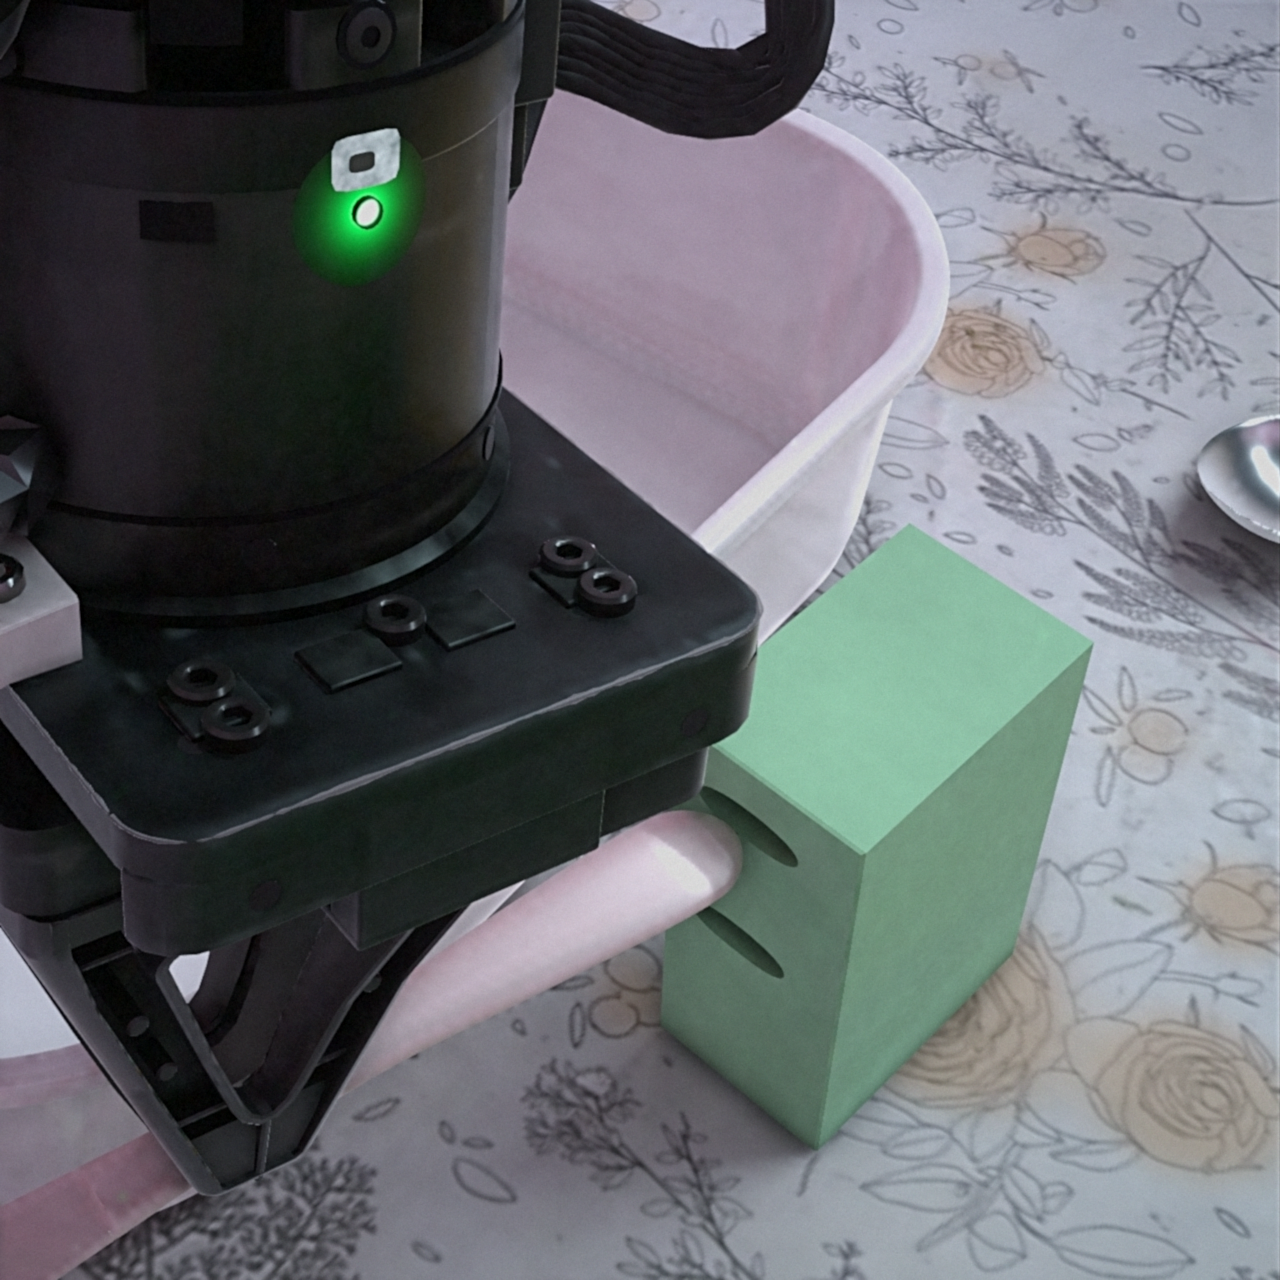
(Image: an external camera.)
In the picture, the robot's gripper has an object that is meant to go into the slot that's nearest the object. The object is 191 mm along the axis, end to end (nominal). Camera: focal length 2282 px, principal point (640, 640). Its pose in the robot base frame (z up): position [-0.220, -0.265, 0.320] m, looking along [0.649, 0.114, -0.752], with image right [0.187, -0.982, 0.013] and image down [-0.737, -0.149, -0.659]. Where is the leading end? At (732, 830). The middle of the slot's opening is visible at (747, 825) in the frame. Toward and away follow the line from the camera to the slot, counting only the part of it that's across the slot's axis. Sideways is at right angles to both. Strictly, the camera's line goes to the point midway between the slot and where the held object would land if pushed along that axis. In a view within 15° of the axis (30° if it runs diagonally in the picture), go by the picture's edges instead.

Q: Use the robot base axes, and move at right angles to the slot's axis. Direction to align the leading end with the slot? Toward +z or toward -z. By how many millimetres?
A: +z, 2.7 mm
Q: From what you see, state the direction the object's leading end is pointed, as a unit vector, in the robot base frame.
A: [0.73, -0.68, -0.01]
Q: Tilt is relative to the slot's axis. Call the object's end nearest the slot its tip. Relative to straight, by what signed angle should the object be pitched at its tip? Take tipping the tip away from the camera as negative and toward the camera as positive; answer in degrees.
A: -4°
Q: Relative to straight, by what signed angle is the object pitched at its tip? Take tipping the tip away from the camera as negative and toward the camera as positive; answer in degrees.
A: +4°
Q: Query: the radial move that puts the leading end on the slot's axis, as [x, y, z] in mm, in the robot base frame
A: [-1.2, -1.9, 2.7]
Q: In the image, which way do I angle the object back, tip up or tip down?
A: Tip up
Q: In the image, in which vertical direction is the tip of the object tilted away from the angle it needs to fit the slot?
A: Down
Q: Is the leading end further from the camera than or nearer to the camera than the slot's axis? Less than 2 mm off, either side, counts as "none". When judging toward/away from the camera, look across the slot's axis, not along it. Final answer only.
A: Further
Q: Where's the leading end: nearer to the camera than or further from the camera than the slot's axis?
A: Further
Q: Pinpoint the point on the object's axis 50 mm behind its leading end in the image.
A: (426, 1010)
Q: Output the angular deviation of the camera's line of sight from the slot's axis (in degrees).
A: 62°
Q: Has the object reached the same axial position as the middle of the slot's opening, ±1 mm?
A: Yes
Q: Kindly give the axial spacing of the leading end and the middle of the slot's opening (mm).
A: 0.4 mm
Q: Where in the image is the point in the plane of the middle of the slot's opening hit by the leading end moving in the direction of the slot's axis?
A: (734, 828)
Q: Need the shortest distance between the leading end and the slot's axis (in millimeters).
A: 3.6 mm
